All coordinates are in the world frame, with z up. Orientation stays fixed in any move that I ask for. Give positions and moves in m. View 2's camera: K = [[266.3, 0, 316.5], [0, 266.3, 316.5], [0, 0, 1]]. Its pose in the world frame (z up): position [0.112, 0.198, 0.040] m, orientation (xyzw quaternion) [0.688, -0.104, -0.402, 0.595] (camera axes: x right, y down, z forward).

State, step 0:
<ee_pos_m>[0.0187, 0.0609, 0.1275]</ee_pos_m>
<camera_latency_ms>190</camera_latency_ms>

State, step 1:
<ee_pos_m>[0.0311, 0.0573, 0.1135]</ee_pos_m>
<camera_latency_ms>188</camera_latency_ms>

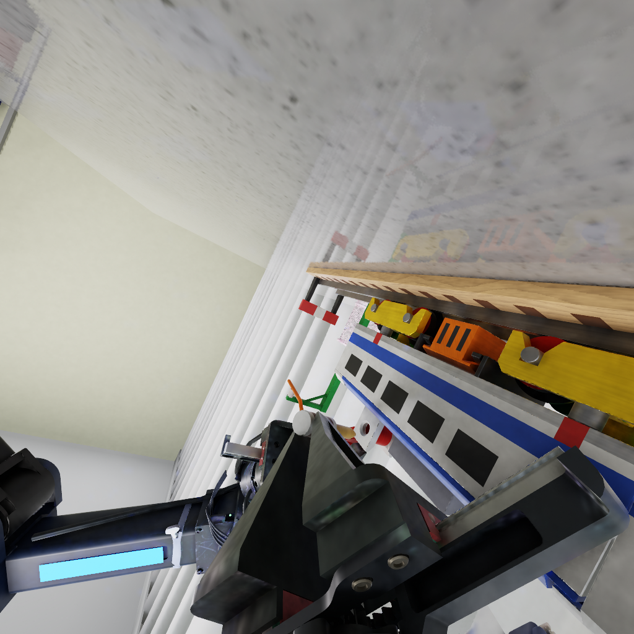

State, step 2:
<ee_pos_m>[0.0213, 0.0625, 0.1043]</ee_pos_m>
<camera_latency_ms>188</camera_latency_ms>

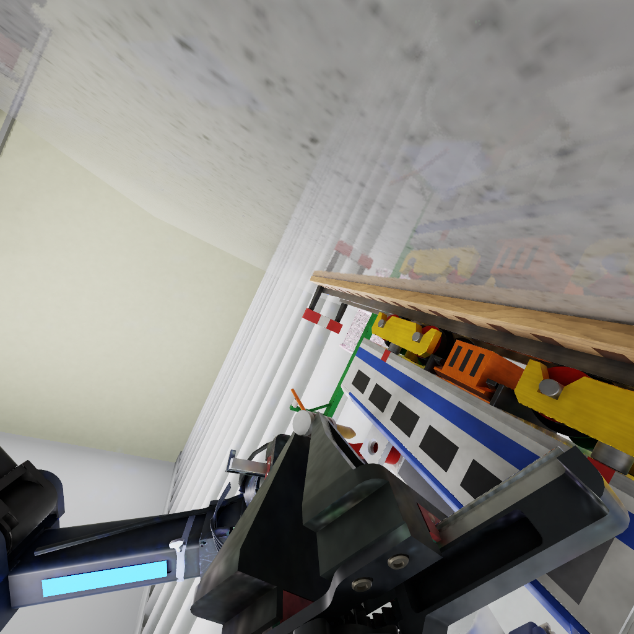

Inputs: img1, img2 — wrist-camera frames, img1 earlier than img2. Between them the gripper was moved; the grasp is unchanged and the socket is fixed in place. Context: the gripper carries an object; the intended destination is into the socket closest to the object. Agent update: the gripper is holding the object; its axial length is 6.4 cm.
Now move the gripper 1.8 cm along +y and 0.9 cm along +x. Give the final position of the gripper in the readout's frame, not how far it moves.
[0.0303, 0.0805, 0.1043]
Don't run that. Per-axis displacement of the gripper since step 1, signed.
[-0.0098, 0.0052, -0.0092]
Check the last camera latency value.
188 ms
